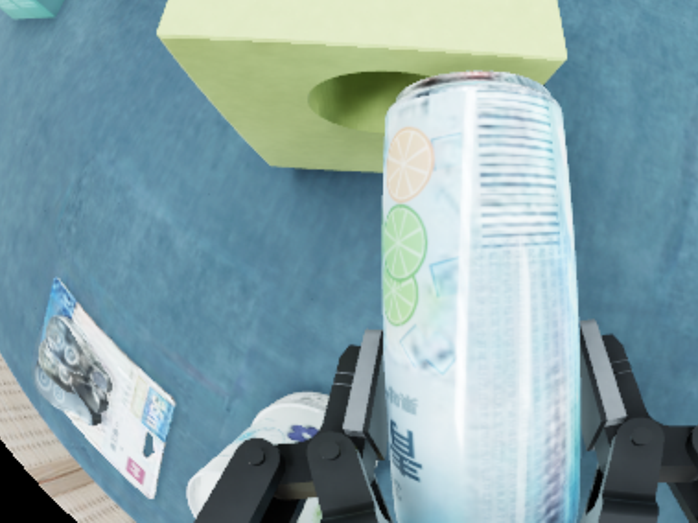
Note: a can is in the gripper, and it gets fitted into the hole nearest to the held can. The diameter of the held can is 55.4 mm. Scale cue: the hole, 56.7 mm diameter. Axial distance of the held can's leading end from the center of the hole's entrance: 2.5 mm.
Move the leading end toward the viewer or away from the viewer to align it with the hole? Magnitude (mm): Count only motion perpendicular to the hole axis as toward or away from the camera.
9.7 mm away

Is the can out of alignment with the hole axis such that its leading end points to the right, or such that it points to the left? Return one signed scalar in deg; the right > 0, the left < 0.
1

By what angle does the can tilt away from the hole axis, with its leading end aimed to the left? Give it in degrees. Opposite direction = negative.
-1

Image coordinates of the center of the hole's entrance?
(389, 108)

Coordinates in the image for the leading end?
(473, 103)

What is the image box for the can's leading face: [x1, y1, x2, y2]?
[395, 69, 550, 127]

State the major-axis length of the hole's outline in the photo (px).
165

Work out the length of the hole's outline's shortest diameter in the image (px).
62

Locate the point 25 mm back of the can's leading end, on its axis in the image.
(476, 180)

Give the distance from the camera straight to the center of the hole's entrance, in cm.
14.1 cm

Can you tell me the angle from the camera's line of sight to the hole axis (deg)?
69

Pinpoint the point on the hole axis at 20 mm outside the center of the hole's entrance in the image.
(388, 164)

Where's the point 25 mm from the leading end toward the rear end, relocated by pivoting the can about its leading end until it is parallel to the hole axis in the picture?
(477, 180)

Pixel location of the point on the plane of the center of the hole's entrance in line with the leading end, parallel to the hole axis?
(472, 96)
